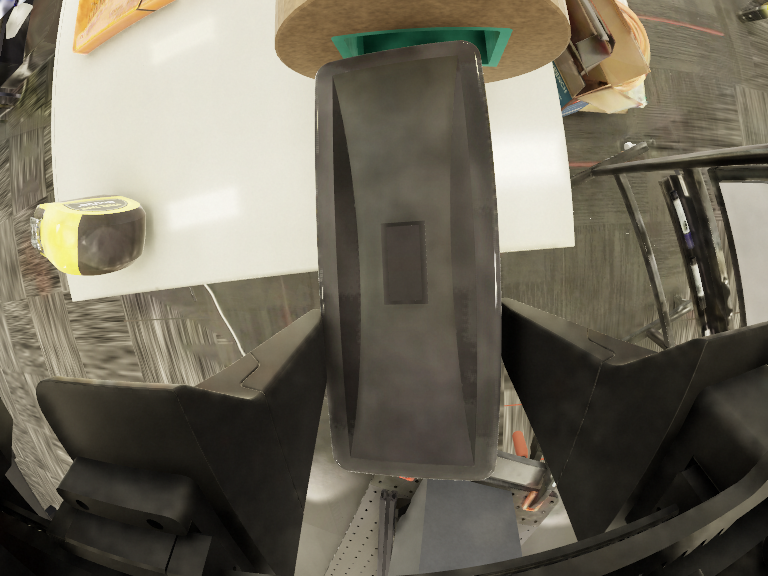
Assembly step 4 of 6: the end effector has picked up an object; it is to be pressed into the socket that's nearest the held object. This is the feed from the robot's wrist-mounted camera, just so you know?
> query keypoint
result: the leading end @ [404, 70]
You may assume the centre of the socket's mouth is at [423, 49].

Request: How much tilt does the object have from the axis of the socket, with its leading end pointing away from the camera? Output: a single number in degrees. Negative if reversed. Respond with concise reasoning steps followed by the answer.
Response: If it were straight, the object would be seen about 70° from end-on
It's seen about 60° from end-on
Its rear end leans 70 - 60 = 10° towards the camera, so its leading end points away from the camera
=> 10
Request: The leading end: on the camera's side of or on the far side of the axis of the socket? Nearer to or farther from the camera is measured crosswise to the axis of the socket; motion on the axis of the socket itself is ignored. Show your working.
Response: Leading end at [404, 70], socket at [423, 49]
Gap along the axis ≈ 11.1 mm
Pushed straight in, it lands at [402, 40]
Its miss has a component of 10.1 px towards the camera
Scale that way ≈ 1.15 px/mm
Offset = 10.1 / 1.15 = 8.8 mm
=> Camera's side
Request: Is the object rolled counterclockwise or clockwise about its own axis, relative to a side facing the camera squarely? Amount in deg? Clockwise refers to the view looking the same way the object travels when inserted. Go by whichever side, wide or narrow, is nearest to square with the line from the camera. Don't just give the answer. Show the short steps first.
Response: Across its leading end, its midline runs from [338, 82] to [476, 63]
Square to the camera, that would run from [334, 77] to [475, 69]
So it's rolled about 10° counterclockwise
=> Counterclockwise, 10°
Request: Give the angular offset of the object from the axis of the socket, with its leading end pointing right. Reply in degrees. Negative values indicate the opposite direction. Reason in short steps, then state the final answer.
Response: Leading end at [404, 70]
50 mm back along its center line: [414, 223]
If it were straight, that would be at [413, 223]
The difference has a component of 2.3 px right
At about 3.31 px/mm, that's 2.3 / 3.31 = 0.7 mm
Its rear end leans asin(0.7 / 50) = 1° that way, so its leading end points left
=> -1
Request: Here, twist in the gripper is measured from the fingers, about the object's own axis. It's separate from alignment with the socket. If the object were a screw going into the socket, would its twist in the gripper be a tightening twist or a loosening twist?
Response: It would be a loosening twist of 17 degrees.
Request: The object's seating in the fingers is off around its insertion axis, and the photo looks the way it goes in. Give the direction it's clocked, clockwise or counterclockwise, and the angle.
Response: counterclockwise, 17°
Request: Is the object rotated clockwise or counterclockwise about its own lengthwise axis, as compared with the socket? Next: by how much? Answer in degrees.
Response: Counterclockwise, 8°
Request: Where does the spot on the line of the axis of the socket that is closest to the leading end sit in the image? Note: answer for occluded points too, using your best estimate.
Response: [425, 78]
